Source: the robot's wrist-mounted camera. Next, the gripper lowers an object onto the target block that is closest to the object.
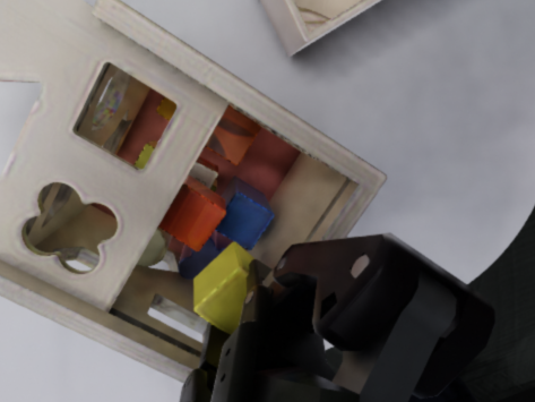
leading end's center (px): (233, 277)
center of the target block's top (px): (244, 222)
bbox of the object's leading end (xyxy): [192, 239, 274, 312]
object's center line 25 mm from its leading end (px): (239, 304)
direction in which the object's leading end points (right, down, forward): [-0.11, -0.34, 0.93]
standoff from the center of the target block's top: 49.7 mm
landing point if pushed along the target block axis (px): (231, 243)

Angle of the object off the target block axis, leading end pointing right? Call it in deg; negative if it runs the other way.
-4

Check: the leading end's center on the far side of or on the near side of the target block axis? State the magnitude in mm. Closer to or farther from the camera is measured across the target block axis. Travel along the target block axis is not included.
far side, 13.5 mm

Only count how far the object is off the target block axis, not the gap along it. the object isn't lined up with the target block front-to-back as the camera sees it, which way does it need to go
forward, toward the camera

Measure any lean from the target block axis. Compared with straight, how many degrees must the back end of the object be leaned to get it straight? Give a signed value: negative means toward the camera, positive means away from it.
-4°

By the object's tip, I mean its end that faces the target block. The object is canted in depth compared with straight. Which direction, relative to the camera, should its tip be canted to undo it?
Away from the camera

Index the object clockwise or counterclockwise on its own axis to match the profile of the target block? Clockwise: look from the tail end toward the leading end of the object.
counterclockwise

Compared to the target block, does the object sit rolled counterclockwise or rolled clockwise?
clockwise

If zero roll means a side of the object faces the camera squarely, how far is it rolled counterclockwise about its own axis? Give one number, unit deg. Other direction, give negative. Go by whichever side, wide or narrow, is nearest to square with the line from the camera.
34

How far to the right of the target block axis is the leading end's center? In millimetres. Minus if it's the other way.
-9.7

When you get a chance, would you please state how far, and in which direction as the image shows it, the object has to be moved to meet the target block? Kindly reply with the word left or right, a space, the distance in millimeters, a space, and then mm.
right 9.7 mm
